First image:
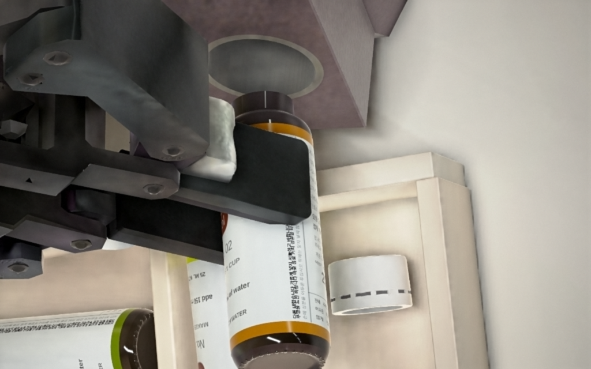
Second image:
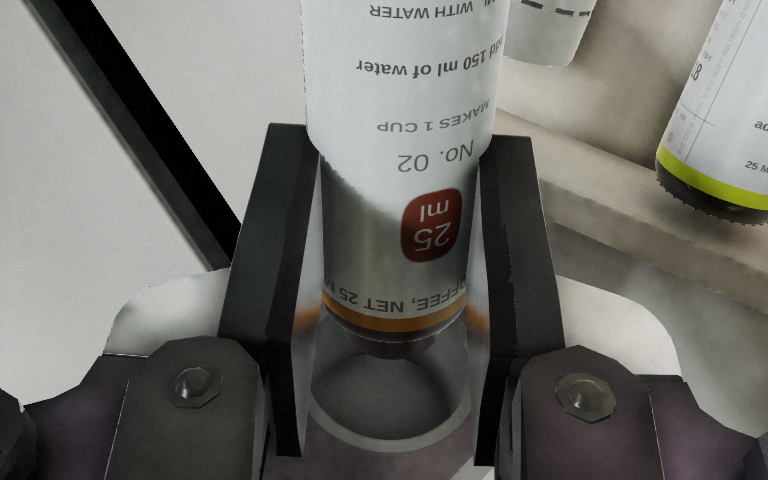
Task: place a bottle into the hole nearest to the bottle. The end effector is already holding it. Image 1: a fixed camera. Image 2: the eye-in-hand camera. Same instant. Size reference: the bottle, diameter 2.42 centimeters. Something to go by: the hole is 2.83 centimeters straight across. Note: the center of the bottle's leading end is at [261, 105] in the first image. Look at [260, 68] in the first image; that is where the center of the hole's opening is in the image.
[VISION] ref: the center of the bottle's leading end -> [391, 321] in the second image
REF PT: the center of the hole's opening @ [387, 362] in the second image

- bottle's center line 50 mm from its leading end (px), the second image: [402, 39]
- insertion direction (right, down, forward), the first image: [0.10, -0.88, 0.46]
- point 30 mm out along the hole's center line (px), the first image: [247, 172]
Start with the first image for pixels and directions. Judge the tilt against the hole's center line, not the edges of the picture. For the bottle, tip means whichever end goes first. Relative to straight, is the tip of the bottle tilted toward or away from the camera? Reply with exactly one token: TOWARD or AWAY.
TOWARD
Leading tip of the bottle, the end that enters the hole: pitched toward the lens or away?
Toward the lens
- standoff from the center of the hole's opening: 10 mm
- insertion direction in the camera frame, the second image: [-0.08, 0.62, 0.78]
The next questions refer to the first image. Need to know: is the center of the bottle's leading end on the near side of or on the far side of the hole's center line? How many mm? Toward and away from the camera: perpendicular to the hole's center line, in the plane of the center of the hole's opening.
far side, 1 mm
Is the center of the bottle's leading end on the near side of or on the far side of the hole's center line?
far side
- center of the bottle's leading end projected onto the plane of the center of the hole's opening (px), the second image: [386, 354]
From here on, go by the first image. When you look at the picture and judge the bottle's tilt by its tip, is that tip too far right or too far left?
The tip is too far left.
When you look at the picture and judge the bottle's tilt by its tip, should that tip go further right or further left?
The tip should go further right.
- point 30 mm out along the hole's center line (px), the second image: [404, 256]
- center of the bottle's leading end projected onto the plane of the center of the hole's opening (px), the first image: [265, 70]
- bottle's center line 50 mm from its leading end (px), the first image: [275, 288]
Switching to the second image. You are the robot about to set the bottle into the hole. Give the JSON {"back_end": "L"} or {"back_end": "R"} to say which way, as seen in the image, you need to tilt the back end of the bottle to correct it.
{"back_end": "R"}
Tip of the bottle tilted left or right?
Right
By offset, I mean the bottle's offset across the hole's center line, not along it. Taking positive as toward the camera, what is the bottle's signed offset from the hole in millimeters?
-2 mm
